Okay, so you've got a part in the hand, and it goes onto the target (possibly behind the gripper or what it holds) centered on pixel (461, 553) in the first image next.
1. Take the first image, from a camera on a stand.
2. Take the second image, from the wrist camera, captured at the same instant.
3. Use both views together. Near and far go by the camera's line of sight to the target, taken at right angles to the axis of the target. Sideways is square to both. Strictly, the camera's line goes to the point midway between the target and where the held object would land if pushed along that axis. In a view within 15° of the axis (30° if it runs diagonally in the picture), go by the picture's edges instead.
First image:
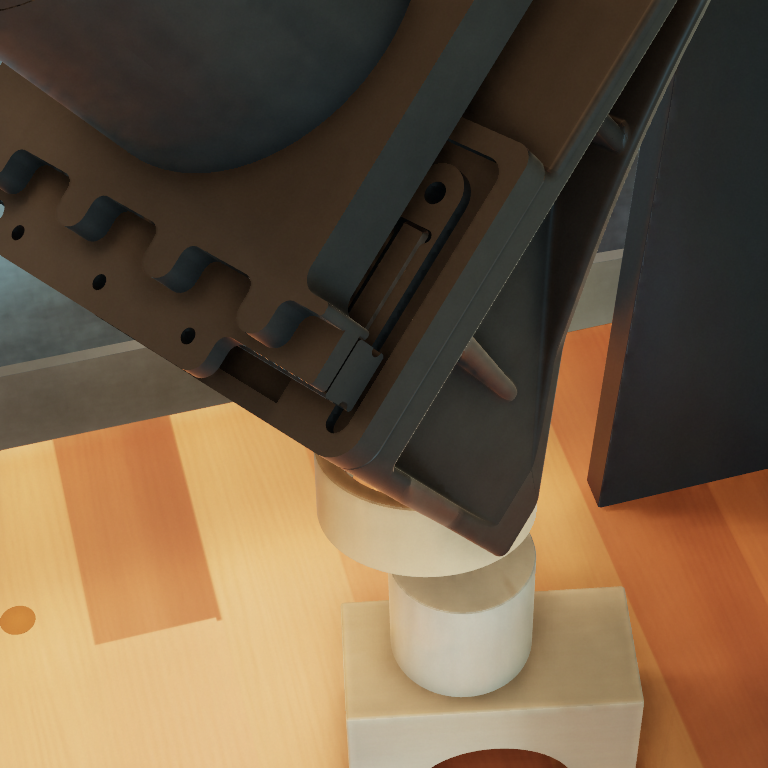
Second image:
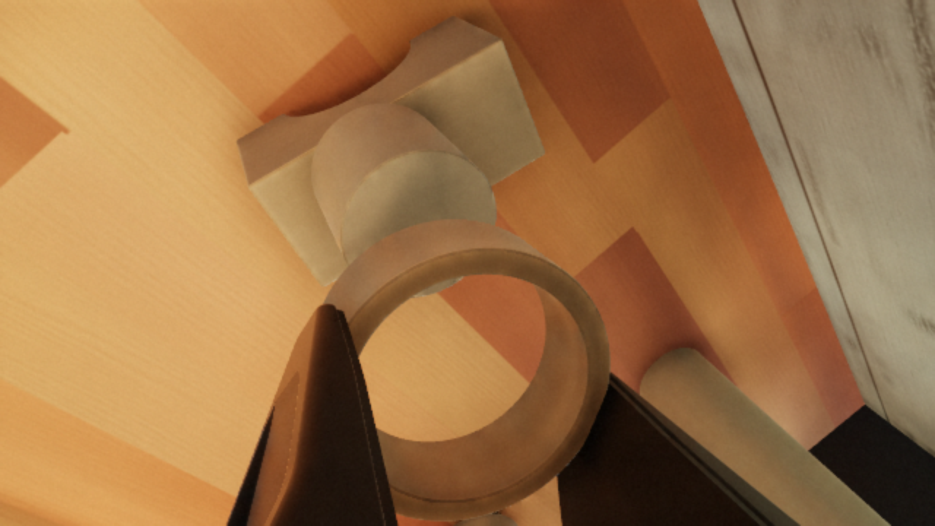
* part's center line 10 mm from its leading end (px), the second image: (463, 376)
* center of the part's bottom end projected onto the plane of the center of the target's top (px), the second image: (403, 274)
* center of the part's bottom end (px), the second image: (445, 346)
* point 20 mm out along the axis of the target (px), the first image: (462, 486)
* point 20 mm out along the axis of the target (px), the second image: (463, 285)
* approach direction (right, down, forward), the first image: [0.03, 0.68, 0.73]
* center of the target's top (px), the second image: (422, 228)
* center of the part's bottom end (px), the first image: (426, 507)
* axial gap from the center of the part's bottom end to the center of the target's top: 22.3 mm
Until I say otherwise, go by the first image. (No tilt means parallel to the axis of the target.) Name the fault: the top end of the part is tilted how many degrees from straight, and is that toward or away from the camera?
12 degrees away from the camera
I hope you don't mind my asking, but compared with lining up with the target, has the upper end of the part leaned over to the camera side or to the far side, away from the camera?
Far side
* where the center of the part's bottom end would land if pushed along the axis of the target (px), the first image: (427, 581)
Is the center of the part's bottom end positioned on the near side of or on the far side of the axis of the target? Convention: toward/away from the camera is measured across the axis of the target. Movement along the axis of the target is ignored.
near side
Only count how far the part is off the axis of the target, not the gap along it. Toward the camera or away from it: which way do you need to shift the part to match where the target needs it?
Away
